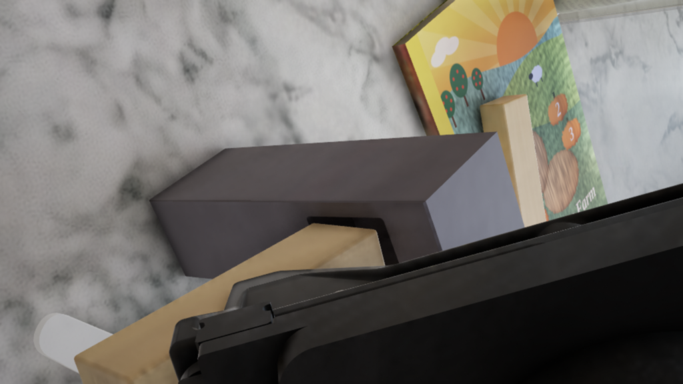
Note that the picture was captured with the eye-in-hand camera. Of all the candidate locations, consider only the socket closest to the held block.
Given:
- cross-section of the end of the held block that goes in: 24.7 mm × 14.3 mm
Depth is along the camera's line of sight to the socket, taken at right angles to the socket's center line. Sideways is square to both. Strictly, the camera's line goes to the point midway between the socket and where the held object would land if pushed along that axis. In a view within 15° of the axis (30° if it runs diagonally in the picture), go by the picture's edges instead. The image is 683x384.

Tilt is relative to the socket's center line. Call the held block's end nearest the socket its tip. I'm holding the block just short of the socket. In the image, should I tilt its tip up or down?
Up

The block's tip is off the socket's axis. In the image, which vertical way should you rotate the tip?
Up

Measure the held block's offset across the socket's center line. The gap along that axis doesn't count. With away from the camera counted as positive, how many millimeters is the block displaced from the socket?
-2.0 mm

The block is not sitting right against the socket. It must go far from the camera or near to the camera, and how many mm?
Far from the camera, by 2.0 mm.
